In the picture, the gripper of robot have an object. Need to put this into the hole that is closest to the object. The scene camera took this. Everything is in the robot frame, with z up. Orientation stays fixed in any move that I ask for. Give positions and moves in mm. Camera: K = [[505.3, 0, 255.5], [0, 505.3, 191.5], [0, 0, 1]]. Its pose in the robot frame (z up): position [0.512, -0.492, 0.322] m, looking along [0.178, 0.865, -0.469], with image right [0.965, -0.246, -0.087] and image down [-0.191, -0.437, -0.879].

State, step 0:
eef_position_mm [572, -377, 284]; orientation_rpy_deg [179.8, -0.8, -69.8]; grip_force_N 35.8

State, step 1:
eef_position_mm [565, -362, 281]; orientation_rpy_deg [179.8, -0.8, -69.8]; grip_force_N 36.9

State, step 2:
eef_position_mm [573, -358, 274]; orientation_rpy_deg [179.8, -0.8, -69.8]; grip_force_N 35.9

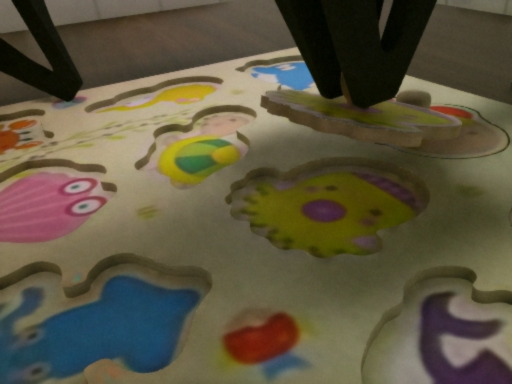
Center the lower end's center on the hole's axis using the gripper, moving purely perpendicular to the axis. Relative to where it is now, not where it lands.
[-15, -9, 0]
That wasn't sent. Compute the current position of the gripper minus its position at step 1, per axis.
[8, 4, -7]
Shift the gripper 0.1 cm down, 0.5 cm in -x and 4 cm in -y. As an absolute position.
[568, -398, 273]
